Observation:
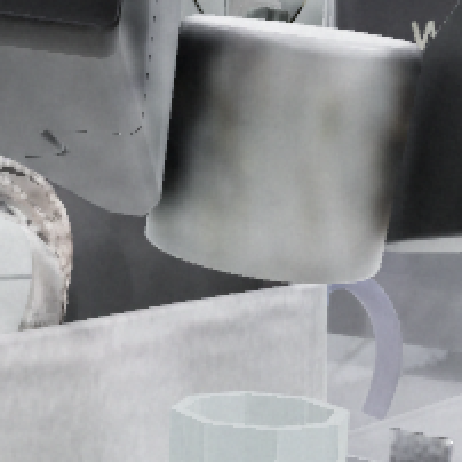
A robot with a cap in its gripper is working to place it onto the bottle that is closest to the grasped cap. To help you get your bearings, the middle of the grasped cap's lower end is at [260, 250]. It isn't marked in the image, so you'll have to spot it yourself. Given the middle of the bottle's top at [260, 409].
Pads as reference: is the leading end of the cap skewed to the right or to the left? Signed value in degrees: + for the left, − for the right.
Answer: -1
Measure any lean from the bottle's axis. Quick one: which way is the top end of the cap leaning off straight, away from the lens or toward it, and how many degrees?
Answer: Toward the lens, 9°
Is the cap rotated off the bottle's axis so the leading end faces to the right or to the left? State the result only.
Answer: Left
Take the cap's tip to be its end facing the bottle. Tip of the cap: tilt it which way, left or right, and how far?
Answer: 7° to the right
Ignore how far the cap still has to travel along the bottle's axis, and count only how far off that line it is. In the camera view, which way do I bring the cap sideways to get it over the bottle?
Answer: To the right
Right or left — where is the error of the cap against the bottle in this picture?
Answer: Left
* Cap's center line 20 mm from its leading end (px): [298, 41]
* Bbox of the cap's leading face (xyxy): [144, 220, 378, 285]
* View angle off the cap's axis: 77°
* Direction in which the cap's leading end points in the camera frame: [-0.11, 0.93, 0.35]
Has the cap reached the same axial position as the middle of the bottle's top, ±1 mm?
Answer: No
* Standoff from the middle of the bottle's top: 16.1 mm
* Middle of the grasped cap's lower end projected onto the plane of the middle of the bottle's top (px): [252, 409]
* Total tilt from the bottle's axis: 11°
